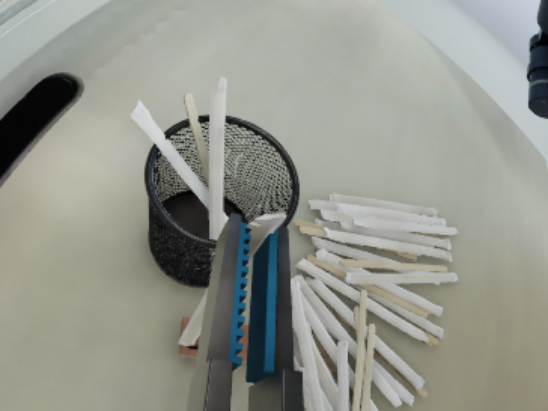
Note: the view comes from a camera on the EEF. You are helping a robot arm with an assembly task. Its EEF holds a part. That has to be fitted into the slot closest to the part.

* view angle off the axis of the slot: 9 degrees
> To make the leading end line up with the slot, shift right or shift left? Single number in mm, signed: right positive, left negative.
+7
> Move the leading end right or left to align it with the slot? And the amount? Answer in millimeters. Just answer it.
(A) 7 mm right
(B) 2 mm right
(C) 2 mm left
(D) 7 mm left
A
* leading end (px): [185, 344]
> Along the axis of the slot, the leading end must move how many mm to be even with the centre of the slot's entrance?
Hard to tell when looking along the axis: probably 5 to 31 mm. A look from the side would help.
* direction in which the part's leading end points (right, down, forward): [-0.39, 0.46, 0.80]
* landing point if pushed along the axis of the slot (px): [184, 345]
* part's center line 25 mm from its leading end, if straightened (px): [189, 339]
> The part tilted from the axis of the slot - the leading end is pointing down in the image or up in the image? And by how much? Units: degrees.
9 degrees down
